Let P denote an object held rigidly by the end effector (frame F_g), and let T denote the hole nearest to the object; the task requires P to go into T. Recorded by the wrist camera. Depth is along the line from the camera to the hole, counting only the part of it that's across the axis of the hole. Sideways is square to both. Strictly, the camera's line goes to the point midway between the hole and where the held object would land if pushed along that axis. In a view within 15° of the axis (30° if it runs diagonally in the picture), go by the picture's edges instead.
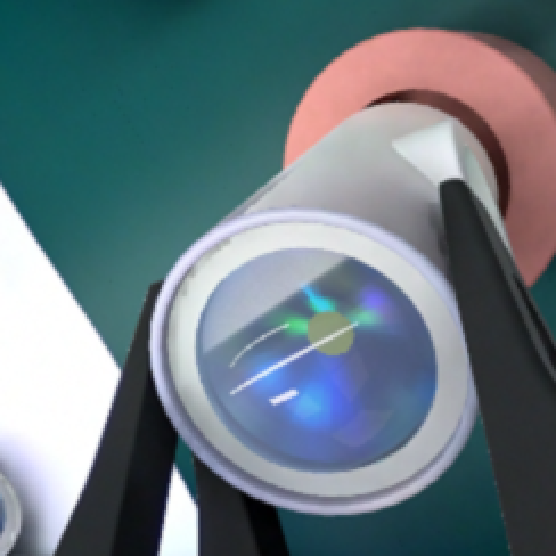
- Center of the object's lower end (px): (402, 196)
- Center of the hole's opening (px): (416, 185)
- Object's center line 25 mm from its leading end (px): (387, 224)
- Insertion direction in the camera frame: [0.37, -0.24, 0.90]
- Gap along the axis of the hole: 5.9 mm
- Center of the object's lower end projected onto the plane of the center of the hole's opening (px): (410, 192)
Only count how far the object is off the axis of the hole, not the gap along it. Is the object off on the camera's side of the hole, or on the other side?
the other side
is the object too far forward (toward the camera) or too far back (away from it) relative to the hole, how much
too far back, 2.6 mm
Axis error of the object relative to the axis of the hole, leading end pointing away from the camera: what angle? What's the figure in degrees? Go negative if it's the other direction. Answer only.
8
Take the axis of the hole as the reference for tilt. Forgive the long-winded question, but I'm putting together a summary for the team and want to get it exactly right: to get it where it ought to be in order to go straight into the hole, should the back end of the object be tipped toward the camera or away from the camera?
Away
